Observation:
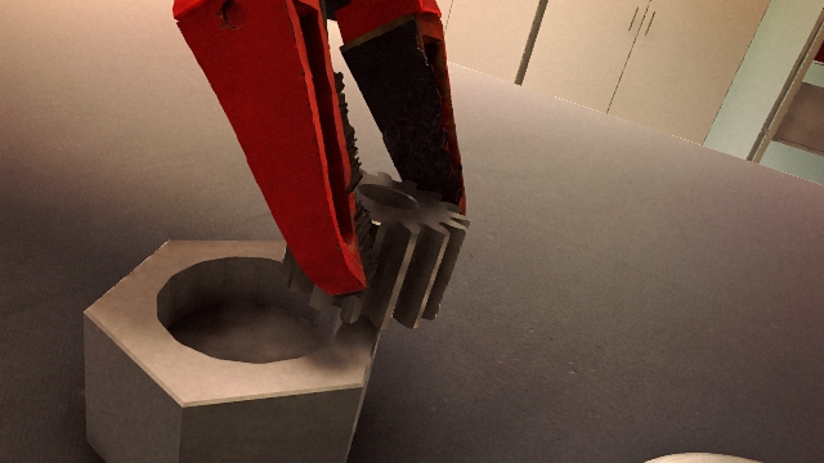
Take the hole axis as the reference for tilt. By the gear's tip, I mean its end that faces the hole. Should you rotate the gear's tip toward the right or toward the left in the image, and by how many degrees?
Toward the right, 4°
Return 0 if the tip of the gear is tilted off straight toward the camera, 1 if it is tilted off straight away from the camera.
0
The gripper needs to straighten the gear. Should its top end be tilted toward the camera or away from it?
toward
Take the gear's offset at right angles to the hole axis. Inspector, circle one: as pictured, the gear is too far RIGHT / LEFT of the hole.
Right
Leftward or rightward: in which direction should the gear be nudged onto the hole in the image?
Leftward
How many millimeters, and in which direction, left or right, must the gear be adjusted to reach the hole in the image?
25.6 mm, left
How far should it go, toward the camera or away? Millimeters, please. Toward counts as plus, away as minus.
+9.5 mm
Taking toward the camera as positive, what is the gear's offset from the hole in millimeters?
-9.5 mm
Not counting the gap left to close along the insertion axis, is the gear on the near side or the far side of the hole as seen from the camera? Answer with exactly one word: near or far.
far
